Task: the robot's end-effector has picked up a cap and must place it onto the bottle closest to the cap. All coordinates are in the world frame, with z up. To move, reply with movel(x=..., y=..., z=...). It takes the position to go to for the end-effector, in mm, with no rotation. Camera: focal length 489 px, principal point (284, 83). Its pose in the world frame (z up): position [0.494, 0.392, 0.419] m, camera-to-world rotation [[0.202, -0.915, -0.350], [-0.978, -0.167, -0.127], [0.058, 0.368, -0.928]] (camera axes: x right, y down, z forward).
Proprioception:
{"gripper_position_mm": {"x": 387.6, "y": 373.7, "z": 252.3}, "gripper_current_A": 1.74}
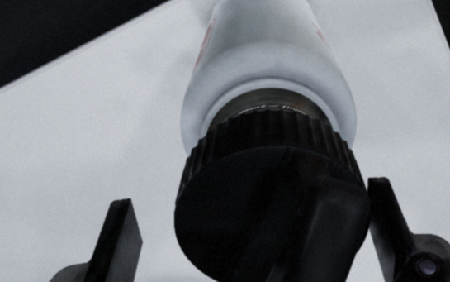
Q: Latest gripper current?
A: 1.74 A

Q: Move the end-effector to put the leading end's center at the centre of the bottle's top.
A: movel(x=381.5, y=371.6, z=227.0)
